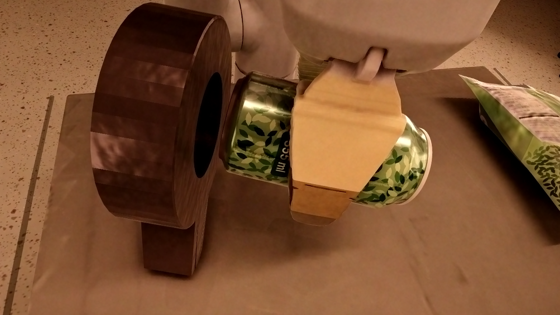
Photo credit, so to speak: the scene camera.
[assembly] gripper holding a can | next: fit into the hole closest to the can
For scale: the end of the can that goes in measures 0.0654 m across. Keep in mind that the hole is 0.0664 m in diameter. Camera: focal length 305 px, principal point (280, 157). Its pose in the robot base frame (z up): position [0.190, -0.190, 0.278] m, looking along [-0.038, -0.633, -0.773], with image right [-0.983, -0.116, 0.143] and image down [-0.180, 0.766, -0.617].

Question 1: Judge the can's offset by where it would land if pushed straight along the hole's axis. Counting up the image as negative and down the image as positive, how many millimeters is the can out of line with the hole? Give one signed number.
-6.8 mm
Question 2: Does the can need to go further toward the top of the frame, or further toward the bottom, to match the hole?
Further toward the bottom
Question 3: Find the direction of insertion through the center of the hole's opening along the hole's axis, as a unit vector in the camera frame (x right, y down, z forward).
[-0.98, -0.18, -0.04]
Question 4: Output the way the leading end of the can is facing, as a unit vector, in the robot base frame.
[0.99, -0.01, 0.10]
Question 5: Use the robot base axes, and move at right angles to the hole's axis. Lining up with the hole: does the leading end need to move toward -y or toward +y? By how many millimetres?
+y, 4.4 mm
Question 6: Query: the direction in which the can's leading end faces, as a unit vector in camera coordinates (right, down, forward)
[-0.96, -0.25, -0.11]
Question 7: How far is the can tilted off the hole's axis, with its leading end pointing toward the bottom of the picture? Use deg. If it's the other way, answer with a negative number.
-4
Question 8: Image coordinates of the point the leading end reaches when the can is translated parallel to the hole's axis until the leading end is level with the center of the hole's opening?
(211, 115)
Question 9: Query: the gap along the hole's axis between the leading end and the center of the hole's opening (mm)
11.0 mm
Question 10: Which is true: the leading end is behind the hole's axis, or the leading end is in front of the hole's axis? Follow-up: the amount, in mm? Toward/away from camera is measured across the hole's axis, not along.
Unclear from this view: somewhere between 9.0 mm in front and 4.0 mm behind. A closer look or another angle would help.
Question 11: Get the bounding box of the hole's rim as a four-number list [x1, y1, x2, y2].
[193, 72, 222, 178]
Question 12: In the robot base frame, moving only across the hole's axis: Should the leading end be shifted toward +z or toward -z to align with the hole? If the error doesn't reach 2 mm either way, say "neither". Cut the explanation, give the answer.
-z
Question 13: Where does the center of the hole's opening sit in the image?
(210, 126)
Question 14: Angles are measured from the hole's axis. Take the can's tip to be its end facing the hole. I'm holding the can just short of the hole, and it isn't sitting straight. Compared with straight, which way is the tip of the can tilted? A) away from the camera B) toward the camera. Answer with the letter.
B
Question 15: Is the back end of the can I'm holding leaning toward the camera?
No.
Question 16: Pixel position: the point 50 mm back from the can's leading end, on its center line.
(304, 139)
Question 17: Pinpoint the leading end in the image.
(228, 118)
